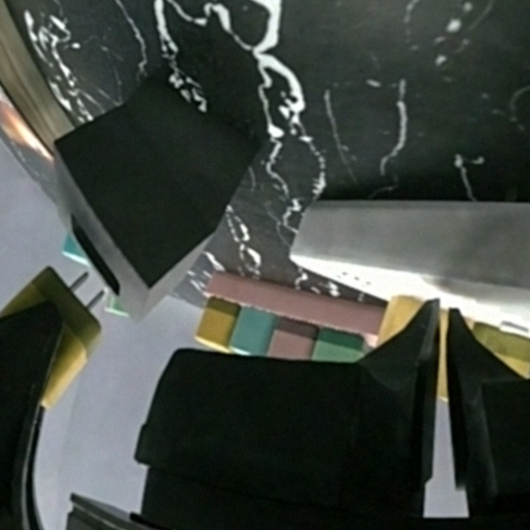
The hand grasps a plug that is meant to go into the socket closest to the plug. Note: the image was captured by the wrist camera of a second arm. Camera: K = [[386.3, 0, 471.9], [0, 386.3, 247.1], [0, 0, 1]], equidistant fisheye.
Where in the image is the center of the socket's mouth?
(93, 256)
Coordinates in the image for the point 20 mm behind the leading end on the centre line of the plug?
(69, 309)
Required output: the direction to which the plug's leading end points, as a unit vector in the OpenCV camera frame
[0.10, -0.54, 0.83]
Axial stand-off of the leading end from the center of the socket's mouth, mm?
4.3 mm
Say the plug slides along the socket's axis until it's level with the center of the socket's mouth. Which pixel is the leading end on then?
(101, 277)
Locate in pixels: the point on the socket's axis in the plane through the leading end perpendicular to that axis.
(87, 262)
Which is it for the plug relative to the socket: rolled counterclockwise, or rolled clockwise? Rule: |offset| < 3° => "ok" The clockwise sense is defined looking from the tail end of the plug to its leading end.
Counterclockwise
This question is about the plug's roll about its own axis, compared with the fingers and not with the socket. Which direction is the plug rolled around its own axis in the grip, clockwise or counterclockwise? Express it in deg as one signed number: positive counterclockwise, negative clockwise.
+7.8
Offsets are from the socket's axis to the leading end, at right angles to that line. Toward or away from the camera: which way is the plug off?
Away from the camera
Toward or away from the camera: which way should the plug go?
Toward the camera
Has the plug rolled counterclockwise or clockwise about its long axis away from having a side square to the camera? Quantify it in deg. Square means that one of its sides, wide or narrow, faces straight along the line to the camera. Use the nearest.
Counterclockwise, 18.8°
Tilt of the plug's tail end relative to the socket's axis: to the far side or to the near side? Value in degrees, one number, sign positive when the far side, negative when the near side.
-9.9
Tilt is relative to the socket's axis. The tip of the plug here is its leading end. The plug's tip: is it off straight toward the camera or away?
Away, by 9.9°.
